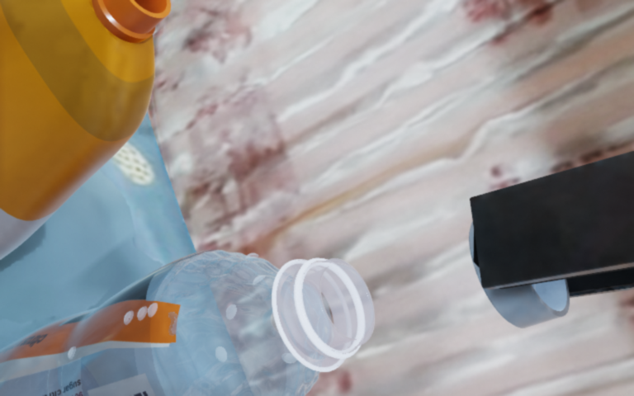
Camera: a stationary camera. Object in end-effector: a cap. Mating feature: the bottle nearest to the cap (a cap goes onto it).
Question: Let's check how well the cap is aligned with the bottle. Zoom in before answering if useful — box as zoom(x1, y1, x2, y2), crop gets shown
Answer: zoom(250, 46, 600, 396)
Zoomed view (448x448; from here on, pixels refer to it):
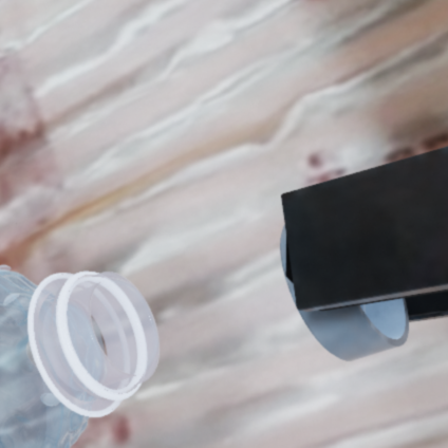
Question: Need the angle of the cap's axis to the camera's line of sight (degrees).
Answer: 68 degrees
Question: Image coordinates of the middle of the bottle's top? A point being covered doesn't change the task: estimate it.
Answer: (124, 325)
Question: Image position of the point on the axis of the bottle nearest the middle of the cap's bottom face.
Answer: (302, 255)
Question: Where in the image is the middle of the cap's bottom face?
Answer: (319, 288)
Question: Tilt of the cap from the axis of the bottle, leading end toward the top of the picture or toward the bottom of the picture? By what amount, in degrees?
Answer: 0 degrees
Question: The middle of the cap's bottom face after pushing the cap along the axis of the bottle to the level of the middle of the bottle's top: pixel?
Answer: (139, 354)
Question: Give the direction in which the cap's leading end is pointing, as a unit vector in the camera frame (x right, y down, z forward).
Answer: [-0.73, 0.40, 0.55]
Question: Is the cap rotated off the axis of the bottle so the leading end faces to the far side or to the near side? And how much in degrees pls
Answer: Far side, 1 degree
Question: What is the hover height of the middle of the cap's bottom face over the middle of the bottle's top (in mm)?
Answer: 52.3 mm
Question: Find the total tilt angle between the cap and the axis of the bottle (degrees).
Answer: 1 degree
